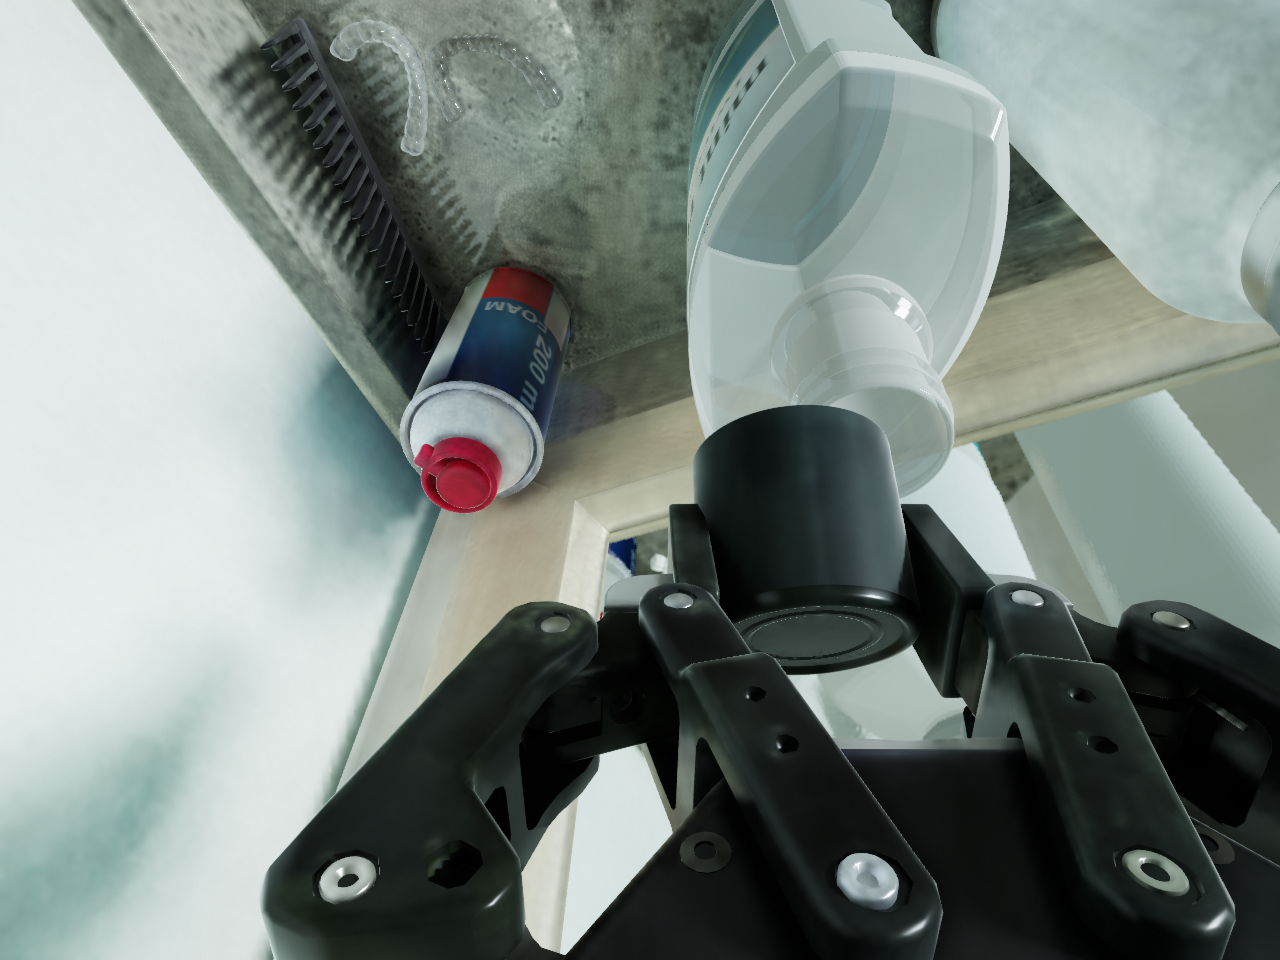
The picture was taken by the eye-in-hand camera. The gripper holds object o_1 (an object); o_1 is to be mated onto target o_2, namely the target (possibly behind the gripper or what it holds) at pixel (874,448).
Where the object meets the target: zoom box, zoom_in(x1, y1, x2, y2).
zoom_in(480, 320, 970, 810)
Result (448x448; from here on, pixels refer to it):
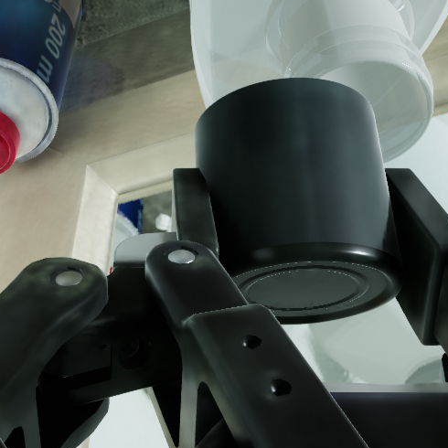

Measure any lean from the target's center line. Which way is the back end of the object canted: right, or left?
It's canted left.

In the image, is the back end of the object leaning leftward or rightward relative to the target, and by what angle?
Leftward, 3°

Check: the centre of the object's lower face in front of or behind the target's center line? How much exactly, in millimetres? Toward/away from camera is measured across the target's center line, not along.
8.0 mm in front

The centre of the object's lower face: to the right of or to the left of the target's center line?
left

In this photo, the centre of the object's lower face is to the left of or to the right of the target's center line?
left

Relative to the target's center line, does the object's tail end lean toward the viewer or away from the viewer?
away

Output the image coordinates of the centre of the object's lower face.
(282, 128)

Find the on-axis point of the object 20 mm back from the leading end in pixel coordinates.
(291, 205)

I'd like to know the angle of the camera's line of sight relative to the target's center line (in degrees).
39

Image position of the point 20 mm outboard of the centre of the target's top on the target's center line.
(375, 171)

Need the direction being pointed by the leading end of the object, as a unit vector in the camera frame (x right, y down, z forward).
[0.00, -0.85, 0.52]

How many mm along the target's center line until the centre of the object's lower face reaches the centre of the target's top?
8.1 mm

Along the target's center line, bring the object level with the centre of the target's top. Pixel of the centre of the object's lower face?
(279, 108)
